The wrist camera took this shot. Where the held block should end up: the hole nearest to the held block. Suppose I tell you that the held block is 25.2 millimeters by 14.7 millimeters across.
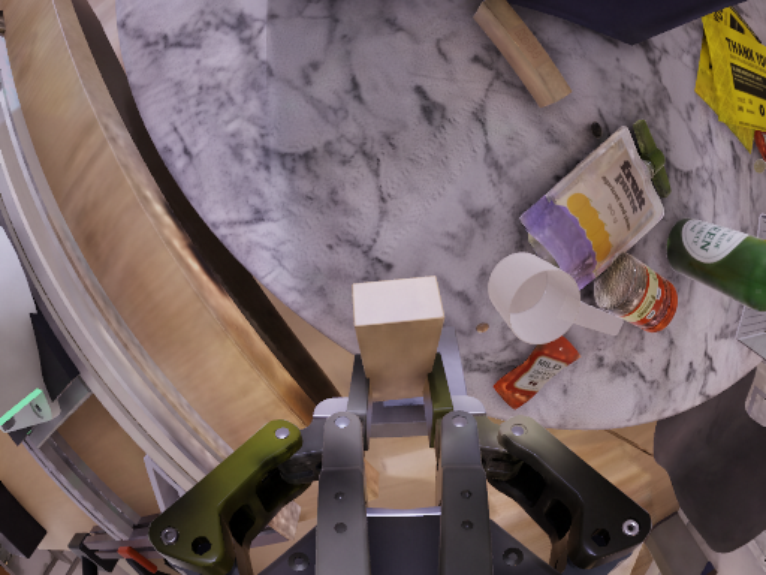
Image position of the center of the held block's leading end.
[397, 385]
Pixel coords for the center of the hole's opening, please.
[408, 391]
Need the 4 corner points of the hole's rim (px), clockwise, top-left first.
[382, 379], [432, 377], [435, 403], [382, 406]
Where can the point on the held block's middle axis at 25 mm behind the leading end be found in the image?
[397, 365]
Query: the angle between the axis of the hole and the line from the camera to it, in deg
30
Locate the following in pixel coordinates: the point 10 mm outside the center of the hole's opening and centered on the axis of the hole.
[408, 381]
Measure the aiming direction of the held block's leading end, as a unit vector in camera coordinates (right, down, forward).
[0.04, 0.57, 0.82]
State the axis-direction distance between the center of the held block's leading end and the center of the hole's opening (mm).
9.9
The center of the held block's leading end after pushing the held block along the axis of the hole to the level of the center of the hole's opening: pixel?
[397, 395]
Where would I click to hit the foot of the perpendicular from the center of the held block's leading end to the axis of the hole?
[408, 381]
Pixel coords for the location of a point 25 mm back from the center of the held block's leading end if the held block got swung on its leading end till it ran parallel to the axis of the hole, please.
[396, 354]
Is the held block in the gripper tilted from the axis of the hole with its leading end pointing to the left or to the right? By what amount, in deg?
1 deg left
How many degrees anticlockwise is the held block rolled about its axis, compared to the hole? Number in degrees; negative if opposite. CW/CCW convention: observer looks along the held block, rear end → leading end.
+4
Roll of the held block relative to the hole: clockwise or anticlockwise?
Anticlockwise
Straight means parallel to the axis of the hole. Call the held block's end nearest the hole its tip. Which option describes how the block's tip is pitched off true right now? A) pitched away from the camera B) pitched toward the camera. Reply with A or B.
A
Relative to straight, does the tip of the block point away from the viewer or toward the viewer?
away
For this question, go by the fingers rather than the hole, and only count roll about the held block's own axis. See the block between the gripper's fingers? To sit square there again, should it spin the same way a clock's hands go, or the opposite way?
It should spin the same way as a clock's hands, by 5°.
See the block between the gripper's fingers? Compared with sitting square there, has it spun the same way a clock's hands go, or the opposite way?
It has spun the opposite way to a clock's hands, by 5°.
